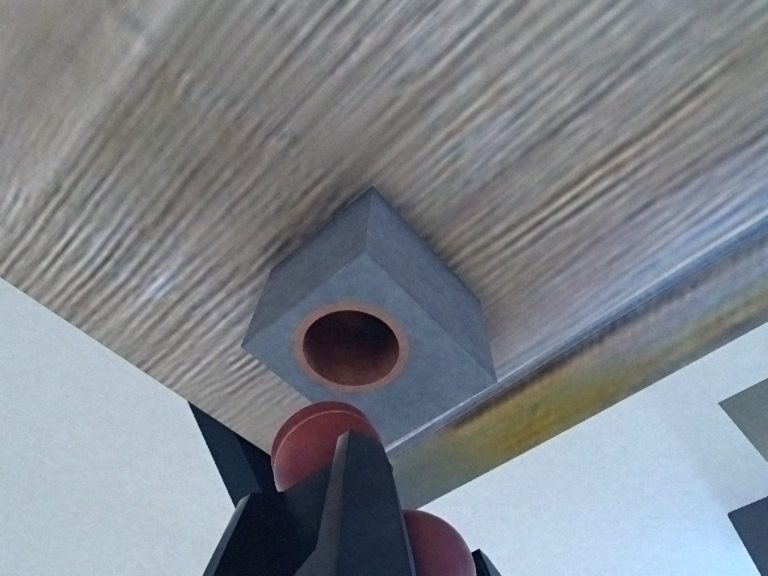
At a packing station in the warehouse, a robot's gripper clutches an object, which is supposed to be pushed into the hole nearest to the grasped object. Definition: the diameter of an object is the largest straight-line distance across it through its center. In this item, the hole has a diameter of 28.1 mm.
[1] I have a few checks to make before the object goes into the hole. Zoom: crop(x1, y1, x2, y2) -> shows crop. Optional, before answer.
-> crop(180, 266, 490, 576)
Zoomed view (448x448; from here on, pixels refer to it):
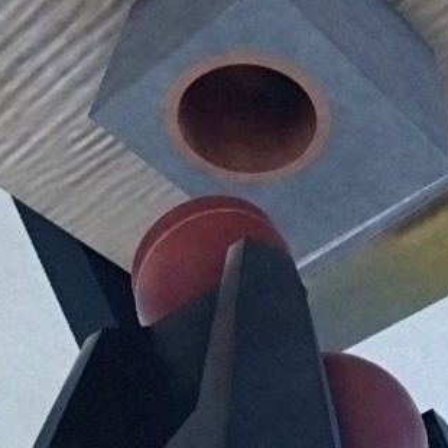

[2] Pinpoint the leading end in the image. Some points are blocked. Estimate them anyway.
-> (207,262)

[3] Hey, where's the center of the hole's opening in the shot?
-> (246,121)

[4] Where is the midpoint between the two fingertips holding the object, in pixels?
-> (300,378)

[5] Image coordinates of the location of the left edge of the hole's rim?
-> (177,111)

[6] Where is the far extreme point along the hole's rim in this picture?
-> (239,172)

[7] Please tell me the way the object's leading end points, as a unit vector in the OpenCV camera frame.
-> [-0.33, -0.25, 0.91]

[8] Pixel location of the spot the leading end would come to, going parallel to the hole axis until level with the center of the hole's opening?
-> (229,122)

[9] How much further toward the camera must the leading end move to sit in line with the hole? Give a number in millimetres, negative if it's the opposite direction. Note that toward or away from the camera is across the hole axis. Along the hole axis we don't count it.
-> 1.0

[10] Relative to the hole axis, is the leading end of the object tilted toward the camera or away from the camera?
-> Away
